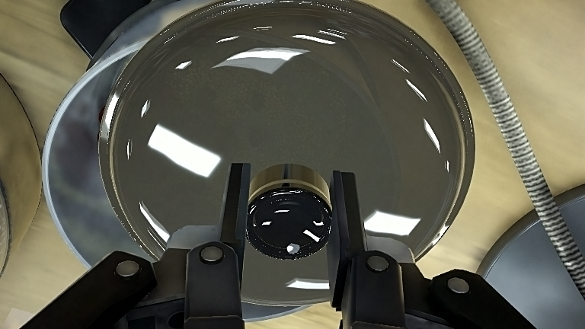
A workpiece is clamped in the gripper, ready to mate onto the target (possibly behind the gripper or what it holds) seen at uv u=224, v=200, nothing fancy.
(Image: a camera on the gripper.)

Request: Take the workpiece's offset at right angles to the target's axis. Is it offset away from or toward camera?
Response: Toward
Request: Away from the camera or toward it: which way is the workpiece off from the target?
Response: toward
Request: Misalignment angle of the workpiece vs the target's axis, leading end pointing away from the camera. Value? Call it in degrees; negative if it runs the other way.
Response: -1
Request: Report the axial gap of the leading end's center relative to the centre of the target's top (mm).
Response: 4.6 mm
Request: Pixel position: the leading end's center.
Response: (287, 171)
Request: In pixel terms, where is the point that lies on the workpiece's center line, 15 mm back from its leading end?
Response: (288, 198)
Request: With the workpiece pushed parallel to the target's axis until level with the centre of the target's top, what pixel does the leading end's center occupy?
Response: (287, 163)
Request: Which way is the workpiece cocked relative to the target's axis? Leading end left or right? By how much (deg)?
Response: right, 1°
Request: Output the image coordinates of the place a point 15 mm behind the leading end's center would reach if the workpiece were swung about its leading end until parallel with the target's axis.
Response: (288, 197)
